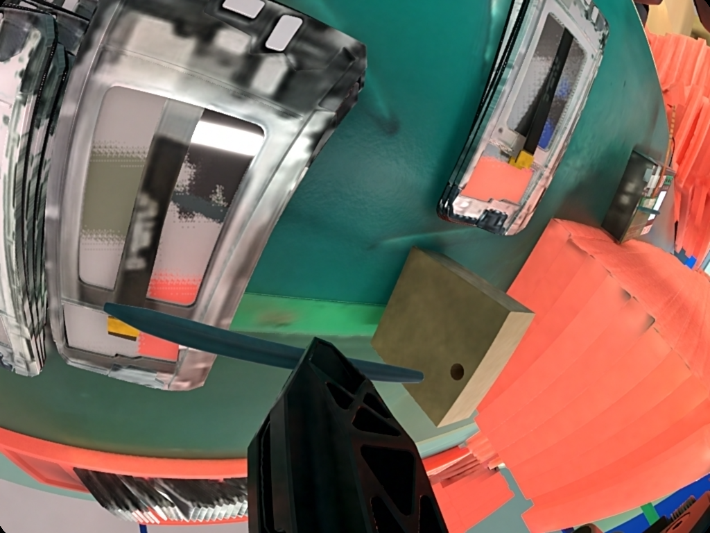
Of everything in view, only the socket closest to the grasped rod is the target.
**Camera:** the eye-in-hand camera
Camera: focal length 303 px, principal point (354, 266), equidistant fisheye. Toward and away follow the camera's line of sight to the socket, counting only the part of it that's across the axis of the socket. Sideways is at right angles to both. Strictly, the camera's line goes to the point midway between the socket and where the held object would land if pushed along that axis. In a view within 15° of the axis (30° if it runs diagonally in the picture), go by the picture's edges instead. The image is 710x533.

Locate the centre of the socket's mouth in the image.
(457, 371)
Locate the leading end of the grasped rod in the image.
(420, 377)
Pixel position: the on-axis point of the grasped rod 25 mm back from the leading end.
(379, 372)
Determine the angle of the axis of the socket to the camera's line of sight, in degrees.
38
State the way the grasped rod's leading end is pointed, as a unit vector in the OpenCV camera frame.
[0.73, 0.33, 0.60]
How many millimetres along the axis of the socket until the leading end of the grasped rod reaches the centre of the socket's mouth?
25.0 mm
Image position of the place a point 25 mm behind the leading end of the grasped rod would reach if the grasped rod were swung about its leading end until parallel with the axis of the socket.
(372, 382)
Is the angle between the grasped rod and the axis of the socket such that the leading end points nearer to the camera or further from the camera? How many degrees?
10 deg further
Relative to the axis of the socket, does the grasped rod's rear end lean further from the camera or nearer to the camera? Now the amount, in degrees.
10 deg nearer
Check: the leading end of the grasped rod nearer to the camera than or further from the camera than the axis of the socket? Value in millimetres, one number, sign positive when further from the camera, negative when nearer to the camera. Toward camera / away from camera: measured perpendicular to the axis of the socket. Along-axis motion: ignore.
0.2
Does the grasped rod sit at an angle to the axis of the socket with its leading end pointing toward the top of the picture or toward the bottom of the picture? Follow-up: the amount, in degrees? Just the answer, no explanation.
8 deg down
